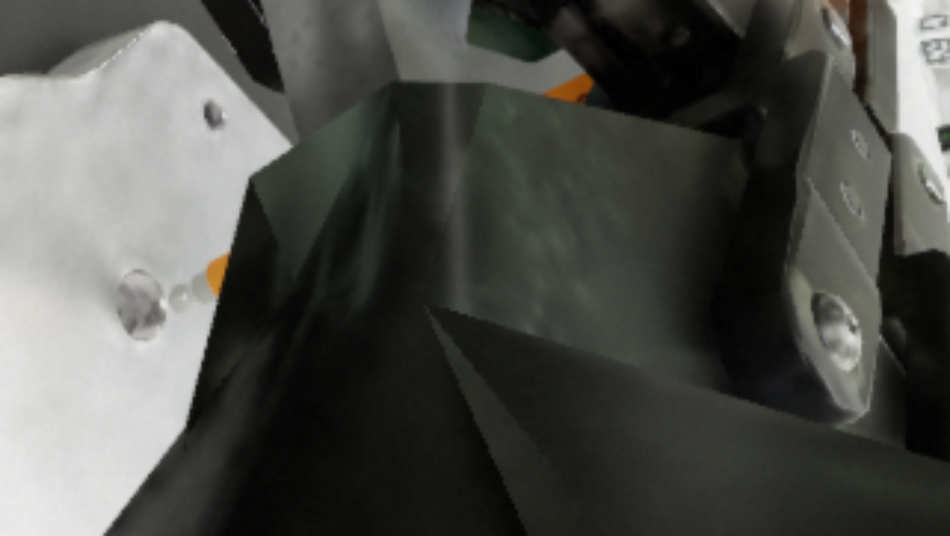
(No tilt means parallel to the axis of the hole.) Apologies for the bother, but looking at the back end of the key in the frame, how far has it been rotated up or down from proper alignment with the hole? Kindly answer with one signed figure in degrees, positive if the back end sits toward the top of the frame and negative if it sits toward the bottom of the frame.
+12°
